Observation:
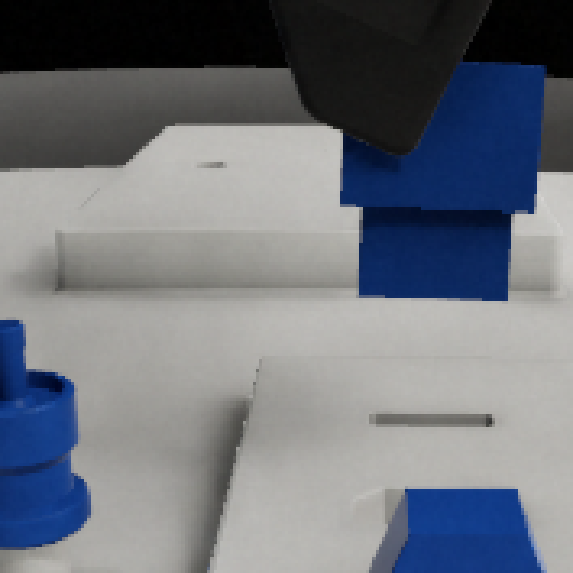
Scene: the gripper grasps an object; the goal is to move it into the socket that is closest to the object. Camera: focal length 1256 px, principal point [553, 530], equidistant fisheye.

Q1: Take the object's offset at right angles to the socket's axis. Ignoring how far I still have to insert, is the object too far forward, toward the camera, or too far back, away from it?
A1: It's too far back.
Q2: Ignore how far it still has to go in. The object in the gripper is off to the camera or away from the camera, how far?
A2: Away from the camera, 7.6 mm.
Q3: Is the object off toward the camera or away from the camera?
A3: away from the camera
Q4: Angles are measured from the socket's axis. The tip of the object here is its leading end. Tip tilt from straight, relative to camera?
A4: 4° toward the camera.
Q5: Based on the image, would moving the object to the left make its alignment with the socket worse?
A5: Yes
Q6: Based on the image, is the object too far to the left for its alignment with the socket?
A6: Yes
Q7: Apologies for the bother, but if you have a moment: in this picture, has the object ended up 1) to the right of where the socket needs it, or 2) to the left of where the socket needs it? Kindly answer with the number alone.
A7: 2
